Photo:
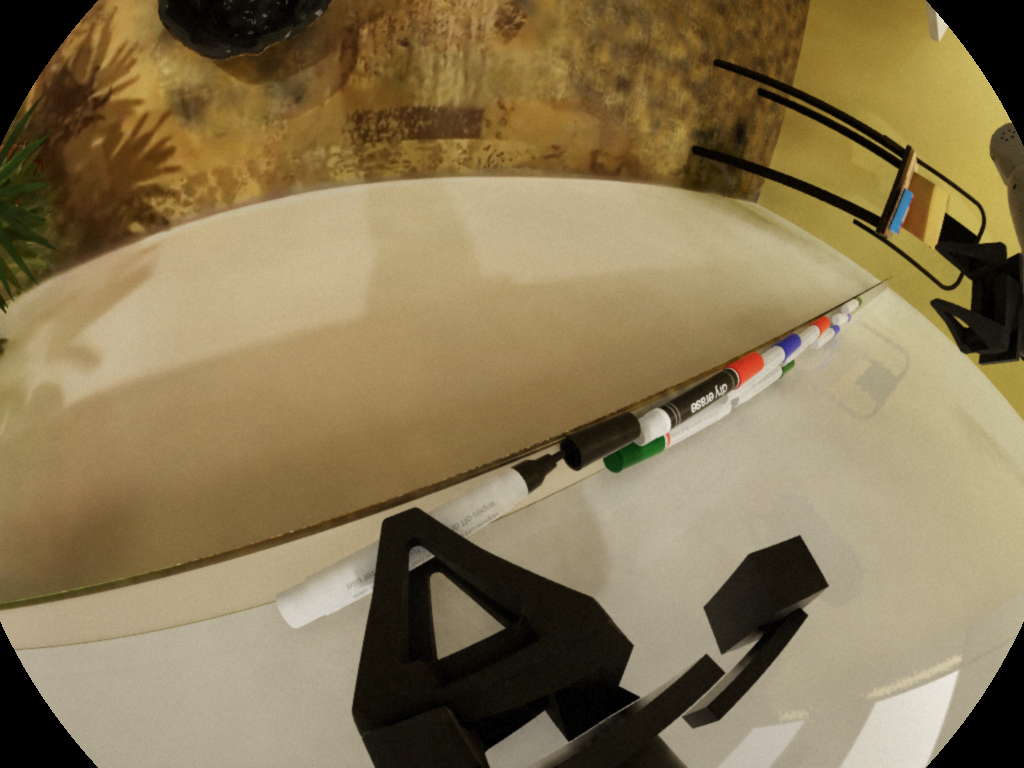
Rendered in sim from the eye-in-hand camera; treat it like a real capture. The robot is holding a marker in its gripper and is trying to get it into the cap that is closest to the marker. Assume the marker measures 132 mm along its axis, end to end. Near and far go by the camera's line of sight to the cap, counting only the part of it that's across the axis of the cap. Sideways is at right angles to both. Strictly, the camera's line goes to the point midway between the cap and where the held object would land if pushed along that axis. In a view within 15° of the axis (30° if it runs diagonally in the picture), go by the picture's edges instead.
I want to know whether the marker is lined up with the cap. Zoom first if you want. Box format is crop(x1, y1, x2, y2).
crop(480, 390, 590, 500)
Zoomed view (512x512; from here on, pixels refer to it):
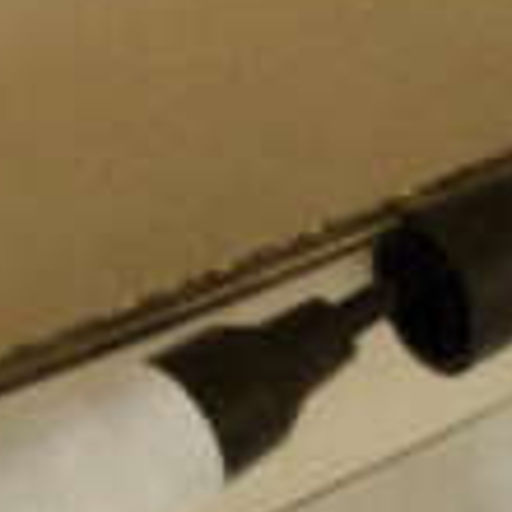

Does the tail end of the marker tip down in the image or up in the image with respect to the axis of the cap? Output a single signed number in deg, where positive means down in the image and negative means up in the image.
8

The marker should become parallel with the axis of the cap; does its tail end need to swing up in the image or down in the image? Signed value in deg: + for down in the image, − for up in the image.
-8

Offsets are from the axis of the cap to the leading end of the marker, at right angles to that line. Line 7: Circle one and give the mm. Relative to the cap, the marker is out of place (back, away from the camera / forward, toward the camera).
Forward, toward the camera, 2.9 mm

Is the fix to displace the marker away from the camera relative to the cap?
Yes

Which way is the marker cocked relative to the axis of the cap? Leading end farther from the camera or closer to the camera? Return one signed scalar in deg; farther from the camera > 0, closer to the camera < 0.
2
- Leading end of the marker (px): (392, 290)
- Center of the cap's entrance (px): (424, 294)
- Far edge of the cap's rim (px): (390, 308)
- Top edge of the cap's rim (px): (395, 227)
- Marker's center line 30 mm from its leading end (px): (147, 447)
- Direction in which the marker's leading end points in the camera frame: [0.78, -0.37, 0.50]
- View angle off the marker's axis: 58°
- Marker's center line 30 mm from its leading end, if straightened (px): (121, 405)
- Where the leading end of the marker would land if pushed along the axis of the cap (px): (432, 273)
